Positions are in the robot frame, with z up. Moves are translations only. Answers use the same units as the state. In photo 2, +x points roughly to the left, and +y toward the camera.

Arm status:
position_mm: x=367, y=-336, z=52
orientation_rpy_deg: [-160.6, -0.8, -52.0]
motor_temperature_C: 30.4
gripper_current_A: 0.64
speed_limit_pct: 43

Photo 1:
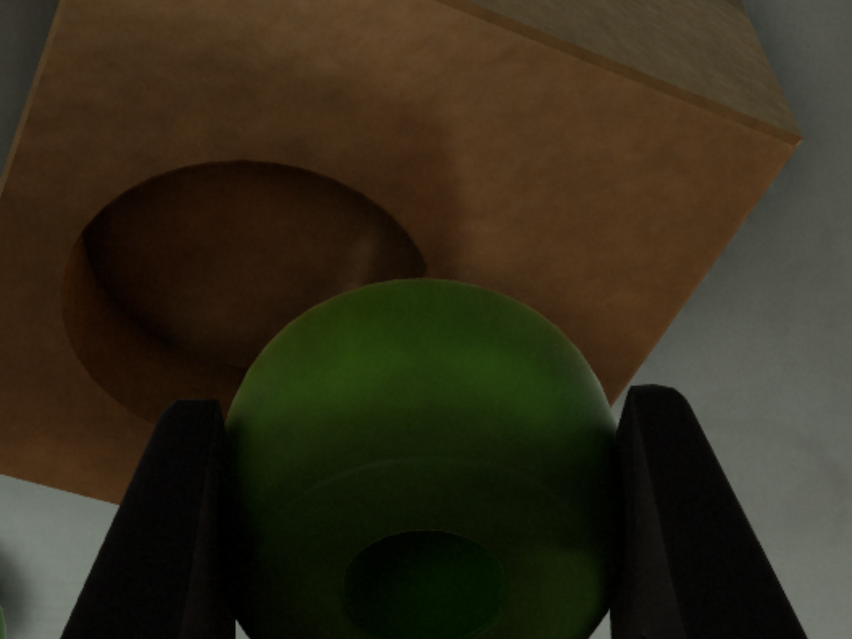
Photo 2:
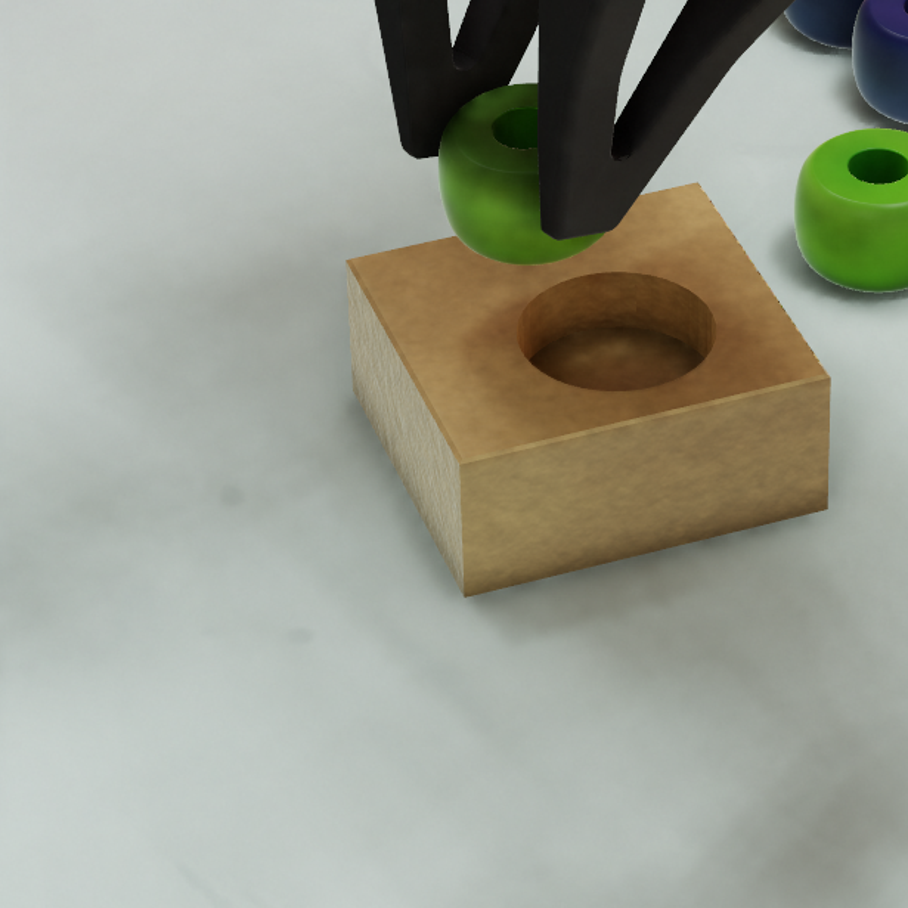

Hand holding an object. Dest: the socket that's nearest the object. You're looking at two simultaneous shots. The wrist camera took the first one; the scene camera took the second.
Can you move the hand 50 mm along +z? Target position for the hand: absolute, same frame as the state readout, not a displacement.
x=367, y=-336, z=102
